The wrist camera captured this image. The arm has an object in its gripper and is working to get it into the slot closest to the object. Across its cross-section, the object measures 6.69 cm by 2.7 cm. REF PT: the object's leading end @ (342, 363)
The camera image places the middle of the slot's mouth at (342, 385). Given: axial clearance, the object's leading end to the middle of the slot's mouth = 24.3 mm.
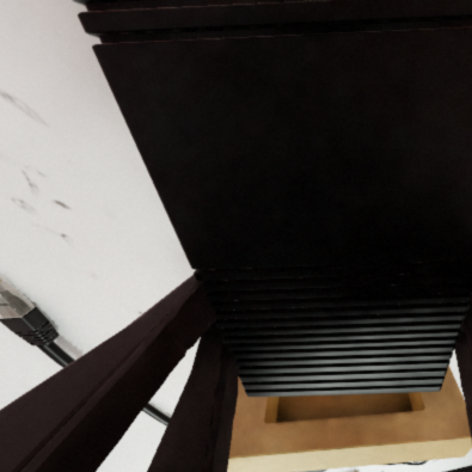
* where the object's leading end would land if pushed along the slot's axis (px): (344, 394)
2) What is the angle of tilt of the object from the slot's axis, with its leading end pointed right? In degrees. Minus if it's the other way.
-1
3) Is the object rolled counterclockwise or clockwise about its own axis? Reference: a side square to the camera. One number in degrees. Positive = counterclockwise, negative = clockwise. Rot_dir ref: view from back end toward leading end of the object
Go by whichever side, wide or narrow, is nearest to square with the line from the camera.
-1
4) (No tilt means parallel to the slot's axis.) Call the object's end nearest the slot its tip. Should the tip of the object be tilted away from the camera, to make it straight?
Yes
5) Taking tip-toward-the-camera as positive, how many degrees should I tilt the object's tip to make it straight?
-3 degrees
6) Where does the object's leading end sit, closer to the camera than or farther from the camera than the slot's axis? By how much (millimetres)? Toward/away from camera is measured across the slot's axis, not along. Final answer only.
closer, 4.5 mm
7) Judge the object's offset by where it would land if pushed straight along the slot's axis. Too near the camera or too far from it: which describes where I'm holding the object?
Too near the camera.
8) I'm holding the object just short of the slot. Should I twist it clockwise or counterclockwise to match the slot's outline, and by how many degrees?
Counterclockwise, 3 degrees.
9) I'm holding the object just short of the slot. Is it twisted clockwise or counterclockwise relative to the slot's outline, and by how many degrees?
Clockwise, 3 degrees.
